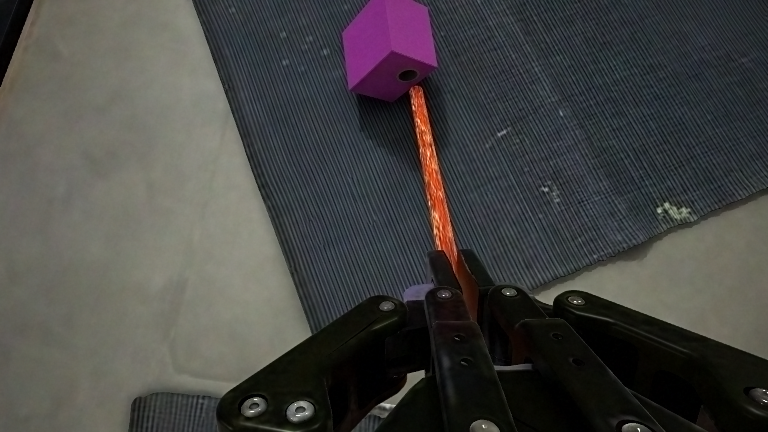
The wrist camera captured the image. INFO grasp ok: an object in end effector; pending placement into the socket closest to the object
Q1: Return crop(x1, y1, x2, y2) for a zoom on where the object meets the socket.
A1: crop(380, 60, 480, 160)
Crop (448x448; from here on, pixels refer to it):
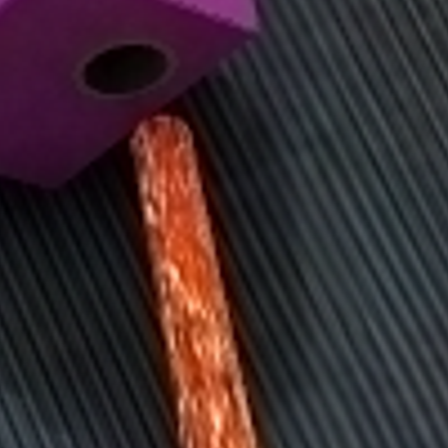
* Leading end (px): (160, 139)
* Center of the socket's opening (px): (125, 70)
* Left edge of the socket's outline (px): (82, 78)
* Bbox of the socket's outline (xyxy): [82, 44, 167, 94]
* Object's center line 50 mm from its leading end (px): (201, 354)
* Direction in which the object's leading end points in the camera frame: [-0.05, -0.75, 0.66]
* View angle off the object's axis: 32°
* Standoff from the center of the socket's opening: 8.9 mm
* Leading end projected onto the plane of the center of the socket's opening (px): (152, 85)
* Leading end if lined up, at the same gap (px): (133, 125)

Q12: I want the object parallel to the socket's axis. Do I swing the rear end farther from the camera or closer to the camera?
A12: Farther

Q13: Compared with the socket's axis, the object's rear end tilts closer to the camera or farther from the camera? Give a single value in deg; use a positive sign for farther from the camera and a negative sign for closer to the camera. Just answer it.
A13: -28

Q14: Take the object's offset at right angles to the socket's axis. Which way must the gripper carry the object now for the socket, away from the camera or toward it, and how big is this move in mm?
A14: Toward the camera, 5.4 mm.
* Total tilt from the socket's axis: 28°
